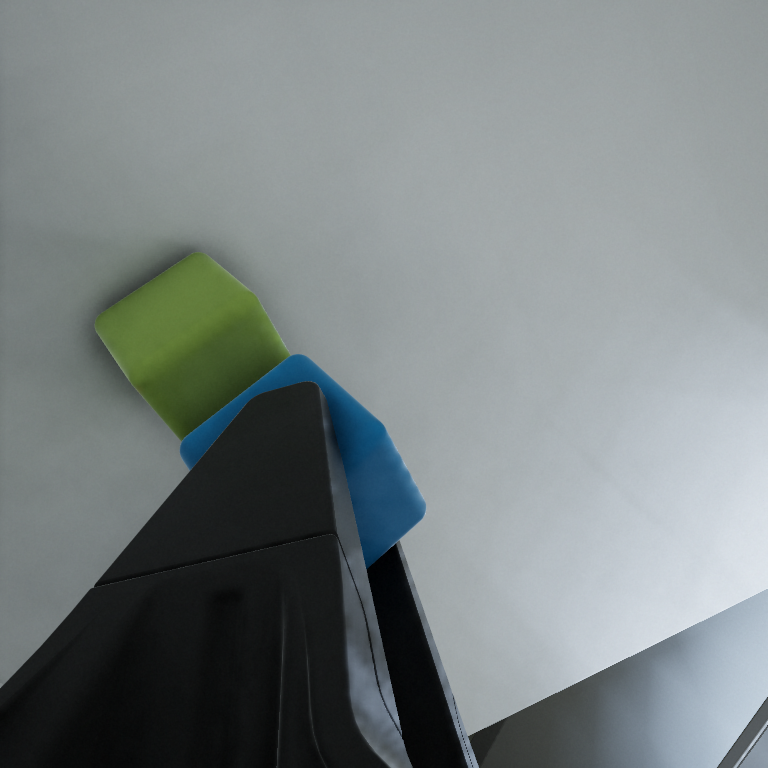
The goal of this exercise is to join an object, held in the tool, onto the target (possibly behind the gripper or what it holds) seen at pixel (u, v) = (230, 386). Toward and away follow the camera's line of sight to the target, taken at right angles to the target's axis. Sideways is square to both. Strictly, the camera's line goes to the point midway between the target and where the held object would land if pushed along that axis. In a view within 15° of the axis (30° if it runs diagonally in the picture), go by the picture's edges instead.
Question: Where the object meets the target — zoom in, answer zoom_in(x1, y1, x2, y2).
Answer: zoom_in(70, 300, 390, 620)
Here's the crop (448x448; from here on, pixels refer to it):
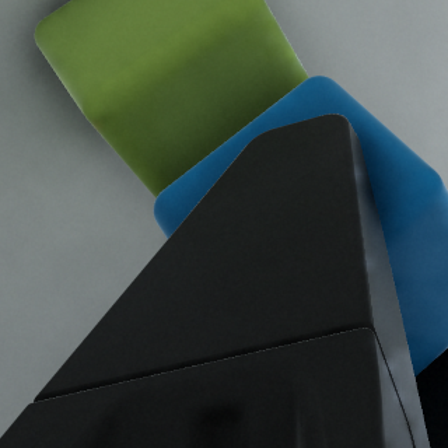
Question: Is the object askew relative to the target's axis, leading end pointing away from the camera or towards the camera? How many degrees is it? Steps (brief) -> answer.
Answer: Leading end at (279, 191)
10 mm back along its center line: (317, 235)
If it were straight, that would be at (317, 234)
The difference has a component of 0.5 px away from the camera
At about 5.75 px/mm, that's 0.5 / 5.75 = 0.1 mm
Its tail end leans asin(0.1 / 10) = 1° that way, so its leading end points towards the camera
Answer: Towards, 1°
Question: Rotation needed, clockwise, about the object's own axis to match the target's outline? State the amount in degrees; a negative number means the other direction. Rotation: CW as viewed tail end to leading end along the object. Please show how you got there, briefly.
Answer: Across its leading end, its midline runs from (198, 256) to (356, 129)
Matched to the target, that would run from (196, 254) to (358, 131)
So it's rolled about 2° counterclockwise
Answer: +2
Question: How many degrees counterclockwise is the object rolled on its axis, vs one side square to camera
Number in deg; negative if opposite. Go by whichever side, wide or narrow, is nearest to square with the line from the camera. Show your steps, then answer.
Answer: Across its leading end, its midline runs from (198, 256) to (356, 129)
Square to the camera, that would run from (200, 258) to (355, 126)
So it's rolled about 2° clockwise
Answer: -2
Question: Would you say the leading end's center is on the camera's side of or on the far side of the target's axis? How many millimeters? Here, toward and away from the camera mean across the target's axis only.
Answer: Far side, 5.4 mm
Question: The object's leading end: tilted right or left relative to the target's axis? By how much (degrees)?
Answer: 0°
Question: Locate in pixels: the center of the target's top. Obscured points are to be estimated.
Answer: (224, 120)
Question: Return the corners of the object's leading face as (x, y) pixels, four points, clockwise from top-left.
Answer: (140, 197), (315, 62), (392, 186), (247, 306)
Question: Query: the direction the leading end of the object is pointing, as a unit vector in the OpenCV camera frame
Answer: [-0.57, -0.47, 0.67]
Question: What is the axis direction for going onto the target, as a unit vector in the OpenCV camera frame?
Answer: [-0.58, -0.46, 0.68]
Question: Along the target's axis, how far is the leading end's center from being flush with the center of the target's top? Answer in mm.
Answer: 11.2 mm
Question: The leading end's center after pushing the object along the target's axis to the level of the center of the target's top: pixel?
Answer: (241, 148)
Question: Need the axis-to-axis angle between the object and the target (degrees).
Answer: 1°
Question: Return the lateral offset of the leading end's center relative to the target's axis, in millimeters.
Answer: 5.5 mm
